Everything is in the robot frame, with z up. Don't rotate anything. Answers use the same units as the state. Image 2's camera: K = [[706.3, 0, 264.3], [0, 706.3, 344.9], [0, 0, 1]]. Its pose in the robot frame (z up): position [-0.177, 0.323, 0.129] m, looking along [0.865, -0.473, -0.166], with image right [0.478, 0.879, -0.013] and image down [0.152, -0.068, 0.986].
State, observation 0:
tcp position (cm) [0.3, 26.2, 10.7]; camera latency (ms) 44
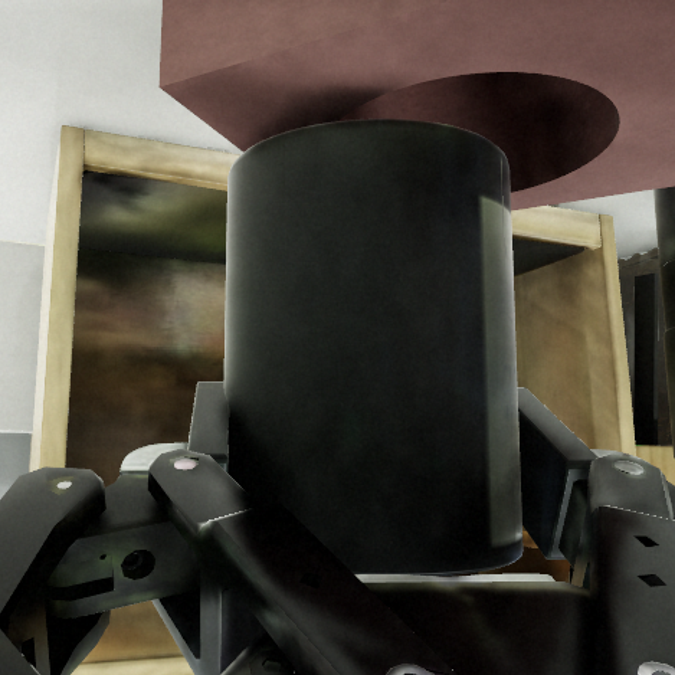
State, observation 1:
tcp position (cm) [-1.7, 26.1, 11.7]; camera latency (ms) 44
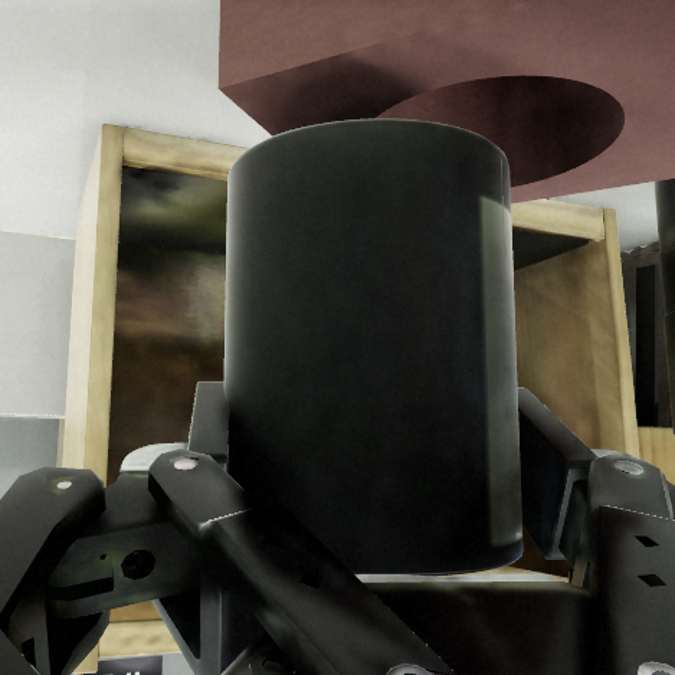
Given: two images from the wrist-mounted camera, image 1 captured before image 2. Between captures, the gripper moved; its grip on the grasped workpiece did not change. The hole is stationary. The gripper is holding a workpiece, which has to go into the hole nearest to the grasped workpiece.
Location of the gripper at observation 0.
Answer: [0.3, 26.2, 10.7]
